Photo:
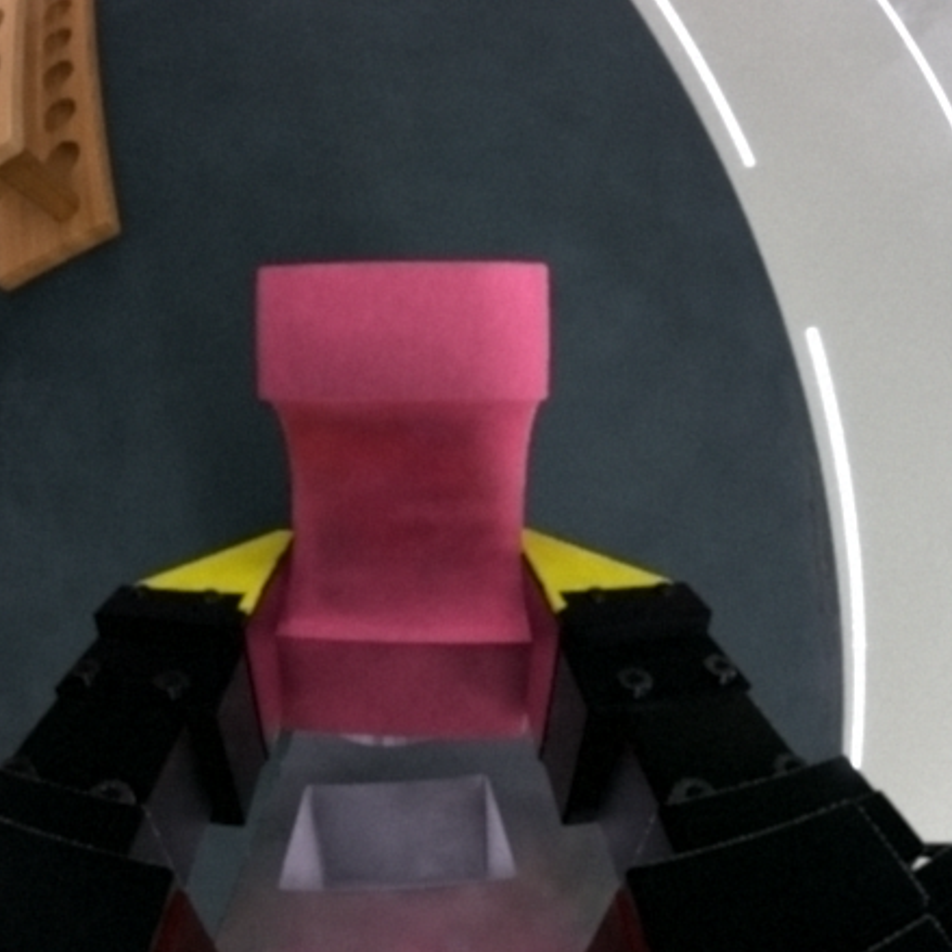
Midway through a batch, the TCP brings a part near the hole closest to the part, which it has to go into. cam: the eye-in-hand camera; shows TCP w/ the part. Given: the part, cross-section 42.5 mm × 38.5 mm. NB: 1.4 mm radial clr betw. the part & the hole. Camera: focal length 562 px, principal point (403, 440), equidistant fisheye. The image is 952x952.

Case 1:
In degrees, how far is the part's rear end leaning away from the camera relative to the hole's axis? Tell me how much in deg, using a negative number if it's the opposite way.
-11
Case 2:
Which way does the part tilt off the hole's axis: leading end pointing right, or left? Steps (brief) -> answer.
Leading end at (406, 680)
50 mm back along its center line: (406, 434)
If it were straight, that would be at (388, 433)
The difference has a component of 16.5 px right
At about 5.38 px/mm, that's 16.5 / 5.38 = 3.1 mm
Its rear end leans asin(3.1 / 50) = 4° that way, so its leading end points left
Final answer: left
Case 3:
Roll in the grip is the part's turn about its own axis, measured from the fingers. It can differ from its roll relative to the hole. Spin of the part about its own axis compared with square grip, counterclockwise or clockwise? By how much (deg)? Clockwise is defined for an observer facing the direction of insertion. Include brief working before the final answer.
Across its leading end, its midline runs from (303, 675) to (511, 680)
Square in the fingers, that would run from (302, 677) to (511, 677)
So it's rolled about 3° clockwise
Final answer: clockwise, 3°
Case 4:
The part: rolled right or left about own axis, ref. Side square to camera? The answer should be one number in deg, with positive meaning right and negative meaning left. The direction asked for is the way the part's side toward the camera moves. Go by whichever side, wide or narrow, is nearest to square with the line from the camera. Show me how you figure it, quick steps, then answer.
Across its leading end, its midline runs from (303, 675) to (511, 680)
Square to the camera, that would run from (302, 677) to (511, 677)
So it's rolled about 3° left
Final answer: -3
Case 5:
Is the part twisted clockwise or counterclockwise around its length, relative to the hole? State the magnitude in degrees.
clockwise, 4°
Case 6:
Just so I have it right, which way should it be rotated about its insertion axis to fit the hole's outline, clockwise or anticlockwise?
Anticlockwise
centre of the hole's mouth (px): (396, 829)
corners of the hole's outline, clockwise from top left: (306, 785), (486, 774), (517, 876), (277, 889)
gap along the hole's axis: 35.8 mm
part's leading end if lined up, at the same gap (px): (382, 687)
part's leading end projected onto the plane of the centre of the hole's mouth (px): (418, 820)
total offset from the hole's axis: 5.6 mm
